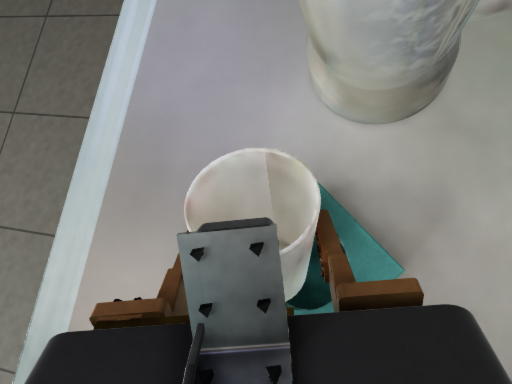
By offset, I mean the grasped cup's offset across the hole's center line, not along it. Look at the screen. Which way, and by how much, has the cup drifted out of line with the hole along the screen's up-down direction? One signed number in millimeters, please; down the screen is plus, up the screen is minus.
+4.7 mm

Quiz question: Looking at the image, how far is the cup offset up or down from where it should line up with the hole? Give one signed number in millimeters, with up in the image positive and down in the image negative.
-4.7 mm

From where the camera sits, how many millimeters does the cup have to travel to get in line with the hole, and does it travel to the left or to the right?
18.0 mm, to the right

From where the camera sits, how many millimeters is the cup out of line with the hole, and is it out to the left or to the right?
18.0 mm, to the left

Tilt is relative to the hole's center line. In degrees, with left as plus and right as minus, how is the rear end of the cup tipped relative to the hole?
-4.3°

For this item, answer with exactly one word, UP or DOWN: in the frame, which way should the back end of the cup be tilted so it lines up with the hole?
DOWN
